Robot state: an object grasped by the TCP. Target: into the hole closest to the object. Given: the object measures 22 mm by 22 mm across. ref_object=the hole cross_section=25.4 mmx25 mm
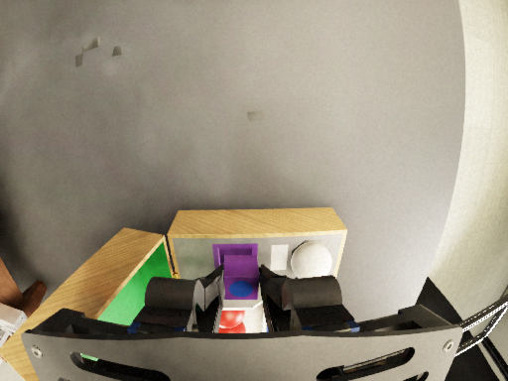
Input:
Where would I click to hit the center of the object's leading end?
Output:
[240, 266]
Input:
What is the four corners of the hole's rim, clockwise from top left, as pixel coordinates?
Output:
[217, 247], [253, 247], [252, 273], [219, 273]
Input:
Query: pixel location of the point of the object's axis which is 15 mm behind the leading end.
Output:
[241, 281]
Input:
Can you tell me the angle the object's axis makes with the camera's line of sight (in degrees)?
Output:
41
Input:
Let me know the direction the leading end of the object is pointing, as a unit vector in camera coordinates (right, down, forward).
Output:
[-0.05, -0.39, 0.92]
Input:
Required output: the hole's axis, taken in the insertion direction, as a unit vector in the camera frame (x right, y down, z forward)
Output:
[-0.04, -0.39, 0.92]
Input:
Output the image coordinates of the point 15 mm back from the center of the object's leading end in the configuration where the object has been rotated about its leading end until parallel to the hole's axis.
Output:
[240, 281]
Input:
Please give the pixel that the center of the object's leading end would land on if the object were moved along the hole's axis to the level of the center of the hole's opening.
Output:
[240, 258]
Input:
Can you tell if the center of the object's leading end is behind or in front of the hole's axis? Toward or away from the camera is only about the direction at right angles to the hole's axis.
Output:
In front
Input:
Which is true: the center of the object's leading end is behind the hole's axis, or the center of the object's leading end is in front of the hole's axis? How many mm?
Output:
3.0 mm in front
